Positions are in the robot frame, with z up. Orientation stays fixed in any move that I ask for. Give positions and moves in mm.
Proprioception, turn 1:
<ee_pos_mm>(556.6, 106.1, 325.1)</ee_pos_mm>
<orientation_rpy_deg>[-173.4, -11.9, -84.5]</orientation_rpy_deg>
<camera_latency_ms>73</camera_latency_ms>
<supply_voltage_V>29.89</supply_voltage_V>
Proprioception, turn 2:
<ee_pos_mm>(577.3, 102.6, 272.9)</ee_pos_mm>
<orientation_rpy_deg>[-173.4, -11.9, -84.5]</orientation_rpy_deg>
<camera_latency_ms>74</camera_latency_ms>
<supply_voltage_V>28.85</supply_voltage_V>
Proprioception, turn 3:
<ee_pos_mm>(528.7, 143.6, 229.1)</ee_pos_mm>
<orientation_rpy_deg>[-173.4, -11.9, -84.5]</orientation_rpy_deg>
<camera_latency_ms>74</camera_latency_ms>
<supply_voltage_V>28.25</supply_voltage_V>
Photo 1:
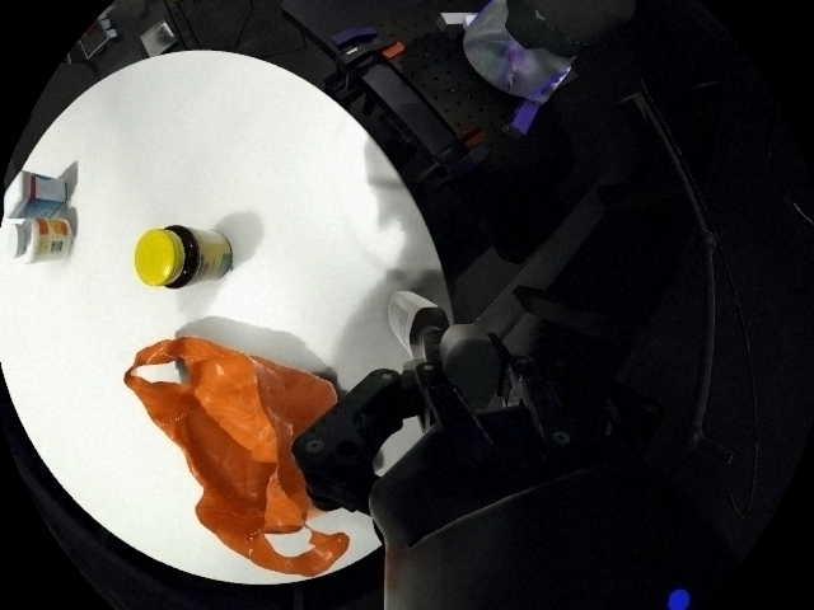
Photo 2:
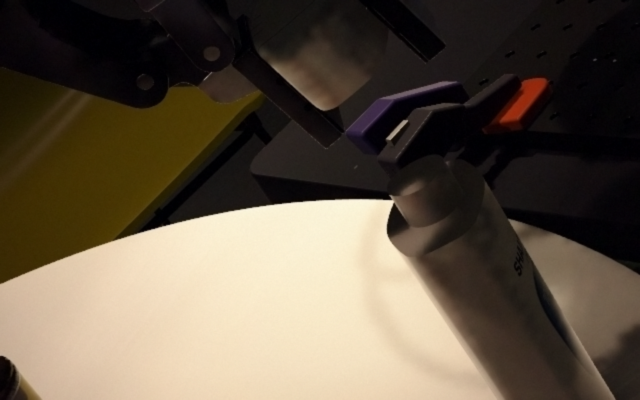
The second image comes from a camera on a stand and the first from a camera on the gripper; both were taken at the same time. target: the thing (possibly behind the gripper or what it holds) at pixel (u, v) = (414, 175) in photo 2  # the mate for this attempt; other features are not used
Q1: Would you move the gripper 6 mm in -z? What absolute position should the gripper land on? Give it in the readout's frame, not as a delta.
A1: (528.7, 143.6, 223.1)
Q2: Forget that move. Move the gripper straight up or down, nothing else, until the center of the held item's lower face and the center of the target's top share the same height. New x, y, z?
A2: (528.7, 143.6, 187.2)
